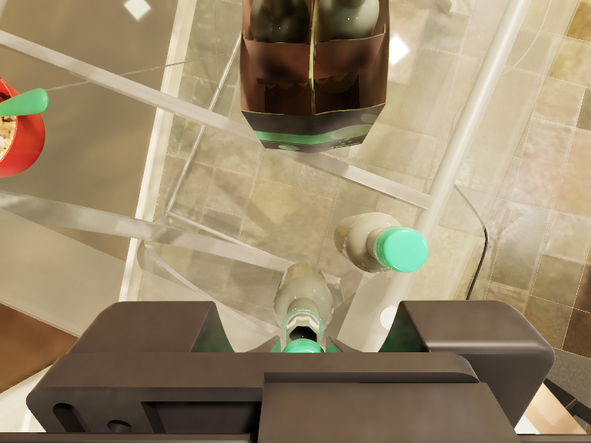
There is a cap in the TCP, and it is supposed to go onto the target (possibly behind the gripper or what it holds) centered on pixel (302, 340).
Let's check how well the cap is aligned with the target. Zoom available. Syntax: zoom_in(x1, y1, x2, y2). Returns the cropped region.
zoom_in(260, 280, 370, 390)
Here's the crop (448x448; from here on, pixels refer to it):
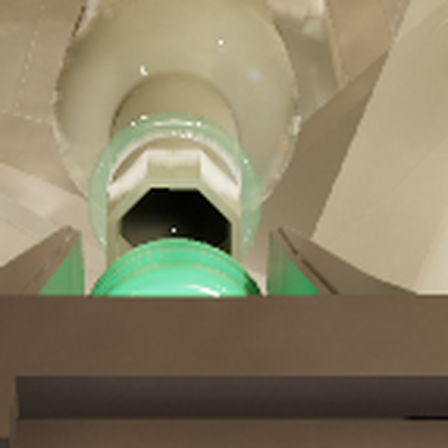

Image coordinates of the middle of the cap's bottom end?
(176,342)

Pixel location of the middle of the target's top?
(173,245)

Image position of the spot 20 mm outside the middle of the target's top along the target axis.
(172,311)

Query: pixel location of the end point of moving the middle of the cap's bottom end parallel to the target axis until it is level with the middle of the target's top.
(176,305)

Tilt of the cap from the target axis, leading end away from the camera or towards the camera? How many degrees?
Away, 9.7 deg

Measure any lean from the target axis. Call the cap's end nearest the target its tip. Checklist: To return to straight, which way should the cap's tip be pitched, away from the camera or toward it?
The tip should be pitched 9.7° toward the camera.

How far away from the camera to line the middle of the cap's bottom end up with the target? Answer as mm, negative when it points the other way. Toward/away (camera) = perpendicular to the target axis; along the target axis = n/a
-8.2

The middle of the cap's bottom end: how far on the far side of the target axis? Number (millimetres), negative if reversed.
8.2
